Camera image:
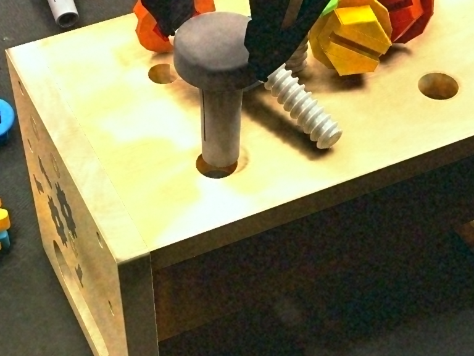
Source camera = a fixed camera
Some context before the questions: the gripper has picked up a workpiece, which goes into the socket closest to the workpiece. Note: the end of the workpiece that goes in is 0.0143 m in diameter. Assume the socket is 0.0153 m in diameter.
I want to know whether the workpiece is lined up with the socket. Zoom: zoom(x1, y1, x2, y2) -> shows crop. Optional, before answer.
zoom(140, 50, 320, 230)
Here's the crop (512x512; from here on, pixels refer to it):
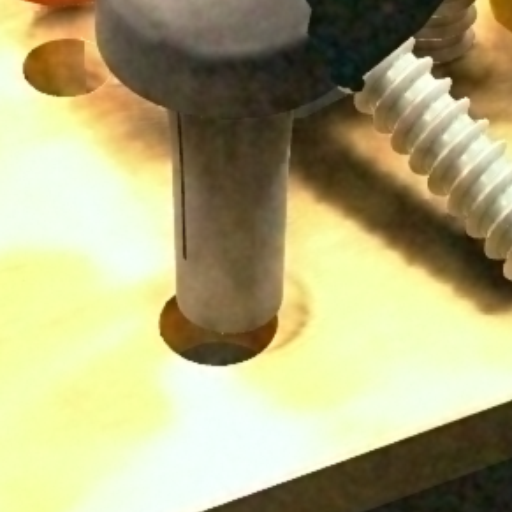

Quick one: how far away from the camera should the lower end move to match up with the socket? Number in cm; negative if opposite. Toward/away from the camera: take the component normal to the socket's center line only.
-0.40

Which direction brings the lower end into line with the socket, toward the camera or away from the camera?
toward

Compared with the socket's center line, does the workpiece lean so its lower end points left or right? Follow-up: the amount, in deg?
left, 1 deg

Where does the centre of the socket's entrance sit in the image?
[218, 322]

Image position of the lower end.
[229, 297]

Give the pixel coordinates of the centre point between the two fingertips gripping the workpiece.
[225, 9]

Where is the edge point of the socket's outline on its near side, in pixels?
[218, 365]

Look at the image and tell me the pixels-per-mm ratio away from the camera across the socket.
5.5

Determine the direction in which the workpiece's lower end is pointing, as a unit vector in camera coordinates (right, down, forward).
[-0.01, 0.70, 0.72]

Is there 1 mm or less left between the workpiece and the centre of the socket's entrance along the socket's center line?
yes

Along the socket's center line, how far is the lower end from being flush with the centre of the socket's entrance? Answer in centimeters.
0.07 cm

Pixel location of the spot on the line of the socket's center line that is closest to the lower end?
[218, 319]

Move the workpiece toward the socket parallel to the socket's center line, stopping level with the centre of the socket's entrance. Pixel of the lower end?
[229, 300]
